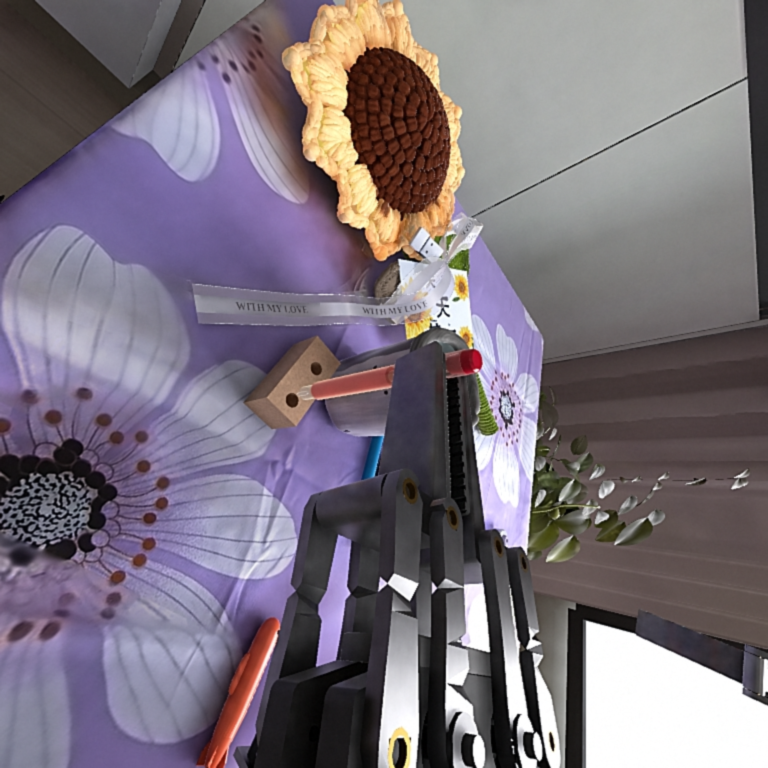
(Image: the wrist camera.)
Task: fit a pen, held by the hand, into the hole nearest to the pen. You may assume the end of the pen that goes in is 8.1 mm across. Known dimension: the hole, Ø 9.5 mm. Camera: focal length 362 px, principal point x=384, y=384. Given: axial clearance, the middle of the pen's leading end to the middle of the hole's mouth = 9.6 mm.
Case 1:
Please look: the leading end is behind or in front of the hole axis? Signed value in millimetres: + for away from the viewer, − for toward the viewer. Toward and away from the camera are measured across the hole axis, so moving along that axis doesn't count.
-2

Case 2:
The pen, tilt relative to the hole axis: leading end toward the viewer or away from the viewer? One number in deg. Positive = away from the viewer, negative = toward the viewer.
0

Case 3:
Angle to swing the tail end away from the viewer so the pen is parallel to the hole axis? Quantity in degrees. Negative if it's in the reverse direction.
0

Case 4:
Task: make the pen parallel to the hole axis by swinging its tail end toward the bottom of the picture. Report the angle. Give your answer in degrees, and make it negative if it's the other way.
-1

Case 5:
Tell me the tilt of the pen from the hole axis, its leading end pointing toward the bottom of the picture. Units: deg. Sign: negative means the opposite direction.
-1
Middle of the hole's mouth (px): x=292, y=400
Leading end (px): x=297, y=394
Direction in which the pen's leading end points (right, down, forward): [-0.73, 0.13, 0.67]
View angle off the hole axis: 33°
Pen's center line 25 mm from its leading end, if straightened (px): x=322, y=389
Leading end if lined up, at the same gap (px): x=300, y=398
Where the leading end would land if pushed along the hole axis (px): x=289, y=396
